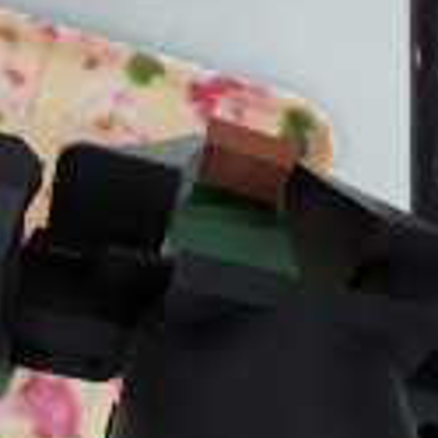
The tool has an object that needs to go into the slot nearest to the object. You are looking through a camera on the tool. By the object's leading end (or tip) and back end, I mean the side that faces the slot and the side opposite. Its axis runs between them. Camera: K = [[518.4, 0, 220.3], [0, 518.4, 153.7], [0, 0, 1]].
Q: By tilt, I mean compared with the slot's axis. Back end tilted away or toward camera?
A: toward
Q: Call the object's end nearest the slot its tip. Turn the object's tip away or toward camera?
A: toward
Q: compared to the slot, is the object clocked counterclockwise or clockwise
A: clockwise
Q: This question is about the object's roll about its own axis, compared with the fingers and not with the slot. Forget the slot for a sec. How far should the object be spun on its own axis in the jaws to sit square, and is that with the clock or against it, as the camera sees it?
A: 7 degrees against the clock
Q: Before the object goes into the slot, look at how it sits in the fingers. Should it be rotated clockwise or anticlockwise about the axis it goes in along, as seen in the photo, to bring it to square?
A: It should be rotated anticlockwise.
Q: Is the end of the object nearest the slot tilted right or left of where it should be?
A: left
